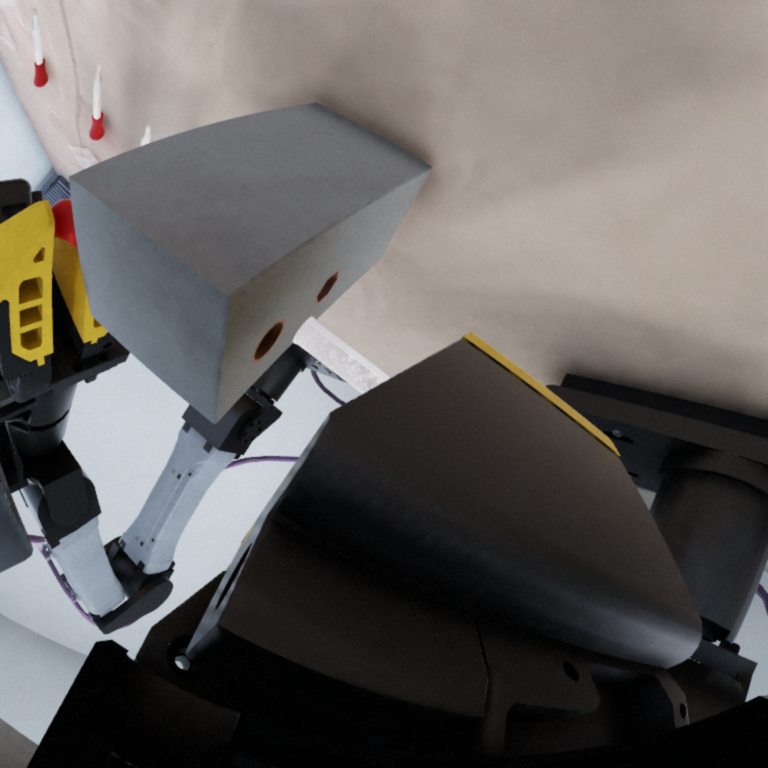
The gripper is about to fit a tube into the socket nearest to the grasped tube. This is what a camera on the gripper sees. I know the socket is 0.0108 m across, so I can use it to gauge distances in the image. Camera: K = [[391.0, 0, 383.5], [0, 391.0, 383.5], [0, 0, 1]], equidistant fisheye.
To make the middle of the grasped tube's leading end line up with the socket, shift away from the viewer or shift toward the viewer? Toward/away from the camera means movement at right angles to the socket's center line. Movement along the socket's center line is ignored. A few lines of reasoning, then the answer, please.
Leading end at (302, 329), socket at (268, 341)
Gap along the axis ≈ 6.1 mm
Pushed straight in, it lands at (281, 314)
Its miss has a component of 4.9 px toward the viewer
Scale that way ≈ 1.13 px/mm
Offset = 4.9 / 1.13 = 4.3 mm
Answer: Away
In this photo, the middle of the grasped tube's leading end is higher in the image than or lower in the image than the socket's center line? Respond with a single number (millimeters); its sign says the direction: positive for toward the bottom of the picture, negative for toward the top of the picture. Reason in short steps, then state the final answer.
Leading end at (302, 329), socket at (268, 341)
Gap along the axis ≈ 6.1 mm
Pushed straight in, it lands at (281, 314)
Its miss has a component of 29.3 px toward the top of the picture
Scale that way ≈ 4.28 px/mm
Offset = 29.3 / 4.28 = 6.8 mm
Answer: -6.8
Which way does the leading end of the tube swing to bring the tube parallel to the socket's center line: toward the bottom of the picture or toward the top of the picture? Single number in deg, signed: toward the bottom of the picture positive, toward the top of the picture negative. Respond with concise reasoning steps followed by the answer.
Leading end at (302, 329)
20 mm back along its center line: (372, 382)
If it were straight, that would be at (374, 380)
The difference has a component of 2.7 px toward the bottom of the picture
At about 4.46 px/mm, that's 2.7 / 4.46 = 0.6 mm
Its tail end leans asin(0.6 / 20) = 2° that way, so its leading end points toward the top of the picture
Answer: 2
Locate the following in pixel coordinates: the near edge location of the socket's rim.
(263, 338)
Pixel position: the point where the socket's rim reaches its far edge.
(273, 343)
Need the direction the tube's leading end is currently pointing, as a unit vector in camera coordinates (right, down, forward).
[-0.79, -0.61, -0.07]
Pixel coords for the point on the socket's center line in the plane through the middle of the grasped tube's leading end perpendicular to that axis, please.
(288, 355)
